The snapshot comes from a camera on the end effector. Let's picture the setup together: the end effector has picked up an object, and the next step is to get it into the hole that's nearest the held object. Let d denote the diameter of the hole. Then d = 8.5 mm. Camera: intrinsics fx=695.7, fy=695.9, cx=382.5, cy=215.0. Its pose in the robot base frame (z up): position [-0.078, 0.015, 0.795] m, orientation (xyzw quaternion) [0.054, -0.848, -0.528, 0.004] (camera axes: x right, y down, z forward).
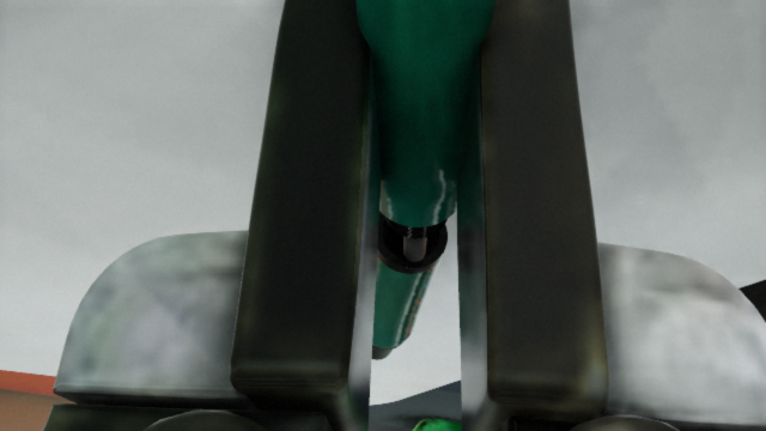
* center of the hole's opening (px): (410, 233)
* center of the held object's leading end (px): (414, 251)
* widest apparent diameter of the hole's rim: 58 px
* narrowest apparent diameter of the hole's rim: 51 px
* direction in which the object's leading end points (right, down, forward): [0.03, 0.39, 0.92]
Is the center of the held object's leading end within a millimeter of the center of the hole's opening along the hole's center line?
yes
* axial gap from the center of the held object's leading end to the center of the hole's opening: 0.8 mm
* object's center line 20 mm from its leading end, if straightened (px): (437, 180)
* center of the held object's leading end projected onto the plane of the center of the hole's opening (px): (413, 253)
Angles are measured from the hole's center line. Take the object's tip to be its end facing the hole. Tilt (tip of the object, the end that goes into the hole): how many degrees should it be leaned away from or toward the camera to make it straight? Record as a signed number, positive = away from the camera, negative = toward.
-7°
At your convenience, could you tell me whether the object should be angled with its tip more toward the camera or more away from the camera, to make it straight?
Toward
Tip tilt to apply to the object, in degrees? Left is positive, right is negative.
+5°
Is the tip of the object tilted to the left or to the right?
The tip is tilted to the right.
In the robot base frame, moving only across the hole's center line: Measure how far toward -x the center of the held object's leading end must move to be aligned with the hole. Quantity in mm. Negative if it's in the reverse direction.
-0.6
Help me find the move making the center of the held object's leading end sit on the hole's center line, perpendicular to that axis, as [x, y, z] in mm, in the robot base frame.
[0.6, 0.1, -3.3]
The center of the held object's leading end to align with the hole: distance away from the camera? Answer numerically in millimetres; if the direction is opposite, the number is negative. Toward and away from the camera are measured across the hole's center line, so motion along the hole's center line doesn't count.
3.1
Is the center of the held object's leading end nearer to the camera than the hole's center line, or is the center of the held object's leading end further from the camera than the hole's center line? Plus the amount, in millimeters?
3.1 mm nearer
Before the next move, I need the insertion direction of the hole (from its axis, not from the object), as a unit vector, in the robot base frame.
[0.00, 1.00, 0.04]
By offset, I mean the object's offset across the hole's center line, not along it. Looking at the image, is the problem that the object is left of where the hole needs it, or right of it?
It's right of it.
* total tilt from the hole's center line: 9°
